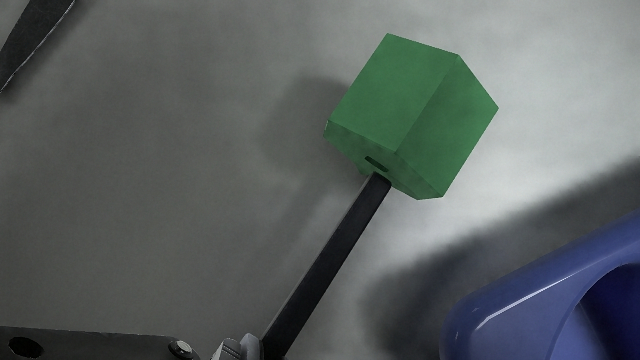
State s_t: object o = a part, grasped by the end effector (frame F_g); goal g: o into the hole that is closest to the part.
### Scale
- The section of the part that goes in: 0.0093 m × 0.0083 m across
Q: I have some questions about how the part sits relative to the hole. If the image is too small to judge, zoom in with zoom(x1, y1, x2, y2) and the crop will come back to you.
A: zoom(320, 120, 440, 240)
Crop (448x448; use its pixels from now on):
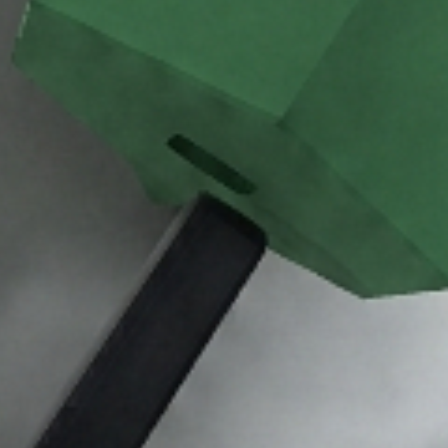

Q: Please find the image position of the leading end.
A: (236, 210)

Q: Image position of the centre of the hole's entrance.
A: (211, 165)

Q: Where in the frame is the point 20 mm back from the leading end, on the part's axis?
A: (130, 371)

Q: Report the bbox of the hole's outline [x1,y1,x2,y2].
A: [166, 134, 258, 195]

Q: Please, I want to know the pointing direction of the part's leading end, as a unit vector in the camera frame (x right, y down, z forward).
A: [0.55, -0.83, 0.06]

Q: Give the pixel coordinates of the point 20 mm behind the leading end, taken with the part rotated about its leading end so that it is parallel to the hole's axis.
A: (130, 371)

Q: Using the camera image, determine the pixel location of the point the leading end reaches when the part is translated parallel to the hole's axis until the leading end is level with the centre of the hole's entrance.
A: (247, 193)

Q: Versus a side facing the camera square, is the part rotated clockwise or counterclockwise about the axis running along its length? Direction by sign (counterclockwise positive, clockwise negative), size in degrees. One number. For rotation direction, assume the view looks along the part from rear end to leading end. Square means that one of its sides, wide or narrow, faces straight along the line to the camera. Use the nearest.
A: -13.1

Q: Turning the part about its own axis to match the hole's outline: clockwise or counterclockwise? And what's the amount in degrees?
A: Counterclockwise, 5.8 deg
